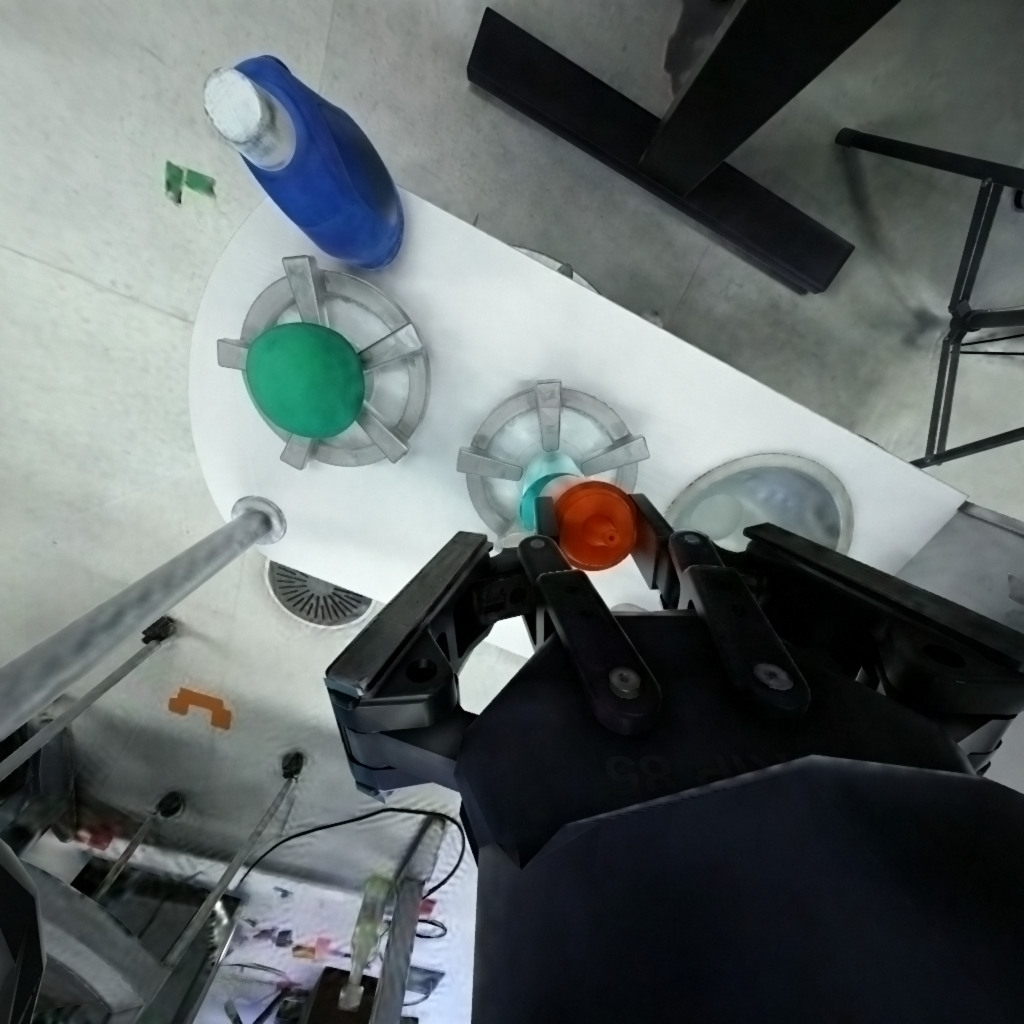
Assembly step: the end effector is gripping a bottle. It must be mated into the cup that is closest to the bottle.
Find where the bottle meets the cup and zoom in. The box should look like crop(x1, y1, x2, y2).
crop(410, 320, 790, 700)
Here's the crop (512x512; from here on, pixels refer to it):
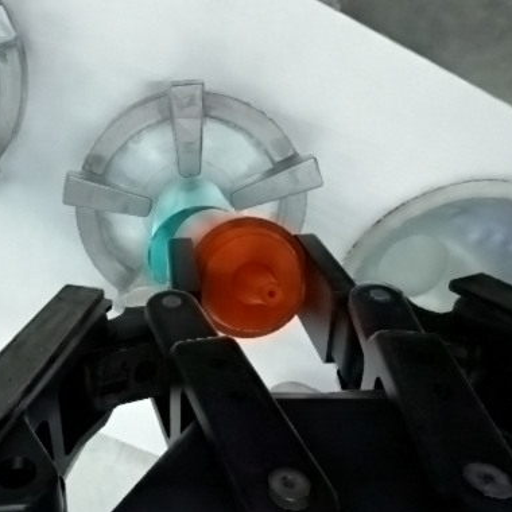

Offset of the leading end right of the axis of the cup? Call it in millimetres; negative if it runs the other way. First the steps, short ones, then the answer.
Leading end at (212, 249), cup at (201, 257)
Gap along the axis ≈ 4.7 mm
Pushed straight in, it lands at (211, 244)
Its miss has a component of 12.4 px right
Scale that way ≈ 2.26 px/mm
Offset = 12.4 / 2.26 = 5.5 mm
Answer: 5.5

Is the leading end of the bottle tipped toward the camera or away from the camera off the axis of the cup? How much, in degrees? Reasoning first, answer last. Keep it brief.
If it were straight, the bottle would be seen about 23° from end-on
It's seen about 10° from end-on
Its tail end leans 23 - 10 = 13° toward the camera, so its leading end points away from the camera
Answer: away, 13 degrees

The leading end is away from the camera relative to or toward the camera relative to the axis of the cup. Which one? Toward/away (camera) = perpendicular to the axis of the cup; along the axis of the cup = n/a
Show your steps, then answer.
Leading end at (212, 249), cup at (201, 257)
Gap along the axis ≈ 4.7 mm
Pushed straight in, it lands at (211, 244)
Its miss has a component of 9.9 px toward the camera
Scale that way ≈ 2.06 px/mm
Offset = 9.9 / 2.06 = 4.8 mm
Answer: toward

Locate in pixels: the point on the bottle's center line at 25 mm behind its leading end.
(218, 259)

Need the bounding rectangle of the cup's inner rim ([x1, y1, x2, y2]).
[151, 209, 252, 302]

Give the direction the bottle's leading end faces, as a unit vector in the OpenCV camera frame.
[0.04, -0.17, 0.98]

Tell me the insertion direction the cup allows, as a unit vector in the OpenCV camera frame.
[0.02, -0.40, 0.92]

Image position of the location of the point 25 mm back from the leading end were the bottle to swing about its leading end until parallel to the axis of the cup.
(219, 273)

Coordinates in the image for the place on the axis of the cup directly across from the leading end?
(202, 261)

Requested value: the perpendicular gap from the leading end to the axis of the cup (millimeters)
7.3 mm

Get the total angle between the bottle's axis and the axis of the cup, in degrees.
13 degrees
